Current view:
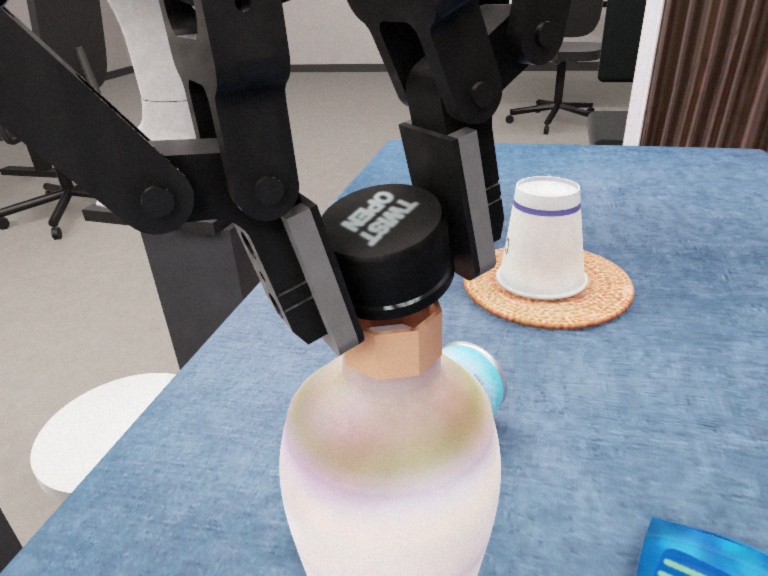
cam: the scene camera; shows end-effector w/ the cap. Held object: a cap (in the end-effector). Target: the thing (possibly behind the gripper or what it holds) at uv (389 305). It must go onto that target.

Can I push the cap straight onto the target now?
Not yet. Tilt the cap's rear end 7° right and 11° away from the camera, pivoting on its lower end. Then slide it straight on.
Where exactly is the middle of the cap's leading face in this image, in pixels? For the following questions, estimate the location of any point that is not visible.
[389, 274]
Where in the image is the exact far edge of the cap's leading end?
[385, 236]
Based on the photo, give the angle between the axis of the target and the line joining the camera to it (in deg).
58
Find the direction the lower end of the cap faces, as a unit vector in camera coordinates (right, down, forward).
[0.17, 0.74, 0.65]
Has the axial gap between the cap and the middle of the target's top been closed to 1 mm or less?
no
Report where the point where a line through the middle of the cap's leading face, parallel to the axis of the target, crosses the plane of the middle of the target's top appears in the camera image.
[390, 305]
